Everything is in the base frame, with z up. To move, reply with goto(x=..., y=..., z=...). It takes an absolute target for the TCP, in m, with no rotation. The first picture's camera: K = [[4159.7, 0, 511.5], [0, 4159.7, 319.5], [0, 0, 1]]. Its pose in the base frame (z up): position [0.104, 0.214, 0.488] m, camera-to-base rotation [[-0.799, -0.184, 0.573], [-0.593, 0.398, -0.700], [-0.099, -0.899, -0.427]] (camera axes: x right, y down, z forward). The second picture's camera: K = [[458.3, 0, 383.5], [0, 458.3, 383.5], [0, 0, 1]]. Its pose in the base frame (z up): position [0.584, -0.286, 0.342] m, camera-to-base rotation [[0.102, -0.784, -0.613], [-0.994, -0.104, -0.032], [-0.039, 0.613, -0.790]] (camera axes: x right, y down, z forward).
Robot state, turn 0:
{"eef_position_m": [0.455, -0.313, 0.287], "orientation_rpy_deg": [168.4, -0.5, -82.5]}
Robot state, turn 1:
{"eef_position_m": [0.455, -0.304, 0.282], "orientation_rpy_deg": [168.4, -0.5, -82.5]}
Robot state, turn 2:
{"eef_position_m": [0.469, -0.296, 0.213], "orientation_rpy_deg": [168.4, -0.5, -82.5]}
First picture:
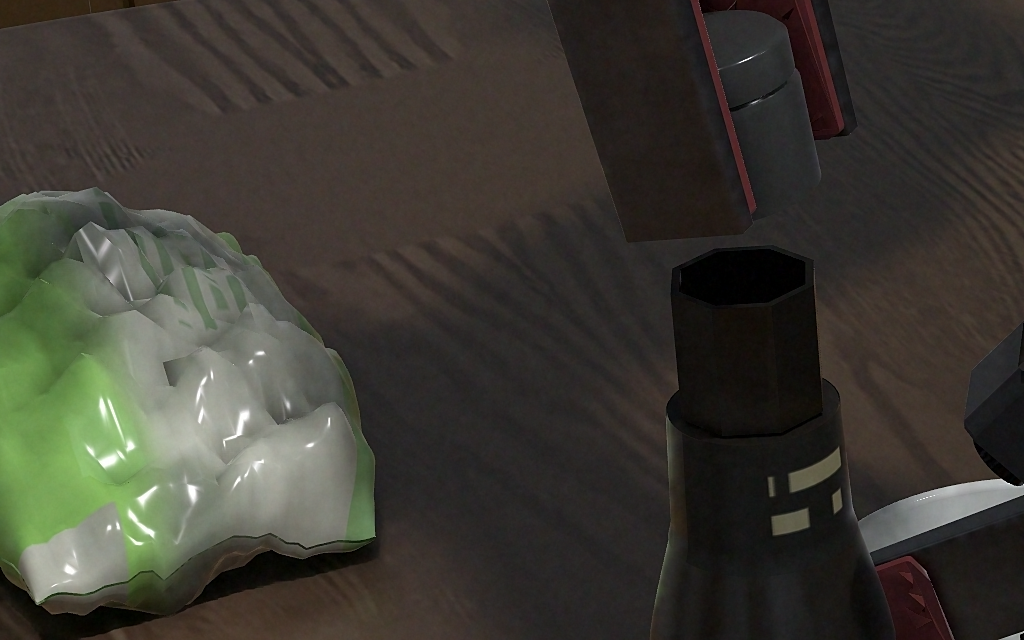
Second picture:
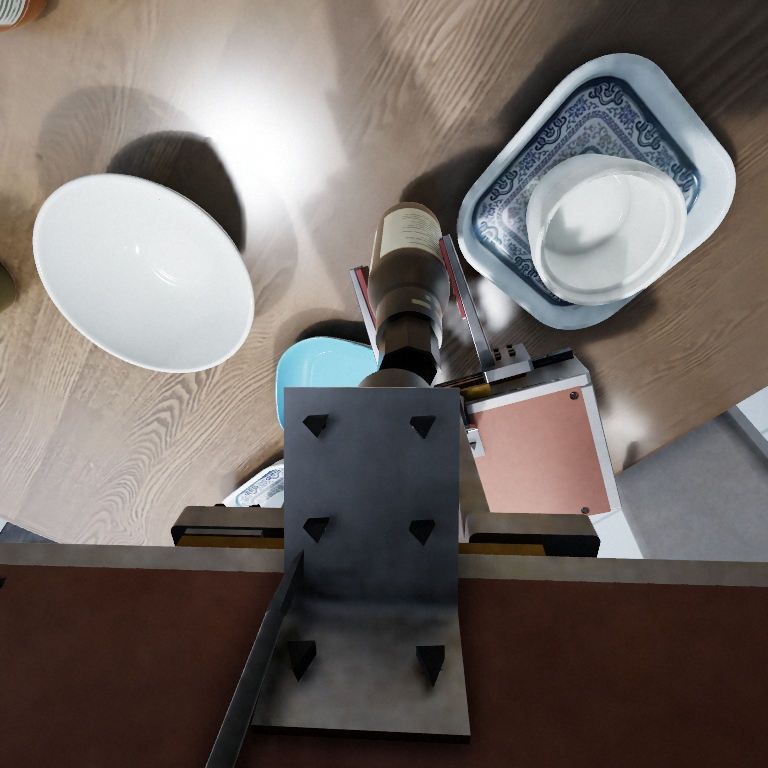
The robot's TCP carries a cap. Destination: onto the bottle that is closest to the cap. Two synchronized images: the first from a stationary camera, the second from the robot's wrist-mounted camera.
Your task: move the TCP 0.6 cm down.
goto(x=0.469, y=-0.296, z=0.207)

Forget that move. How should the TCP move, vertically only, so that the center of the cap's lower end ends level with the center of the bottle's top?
goto(x=0.469, y=-0.296, z=0.195)
